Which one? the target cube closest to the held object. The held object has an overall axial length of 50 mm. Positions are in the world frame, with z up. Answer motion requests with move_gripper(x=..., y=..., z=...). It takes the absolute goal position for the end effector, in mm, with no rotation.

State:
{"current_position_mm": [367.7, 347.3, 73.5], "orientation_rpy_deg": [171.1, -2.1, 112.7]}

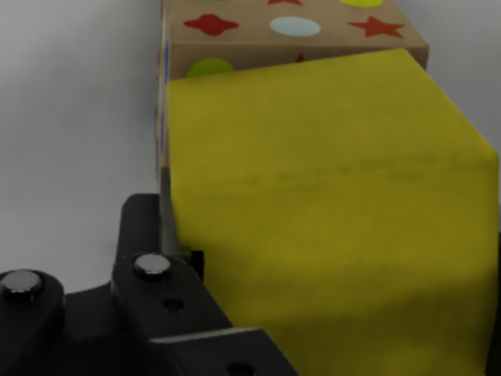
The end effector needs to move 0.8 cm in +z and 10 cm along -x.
move_gripper(x=267.7, y=347.3, z=81.5)
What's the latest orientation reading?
[171.1, -2.1, 112.7]
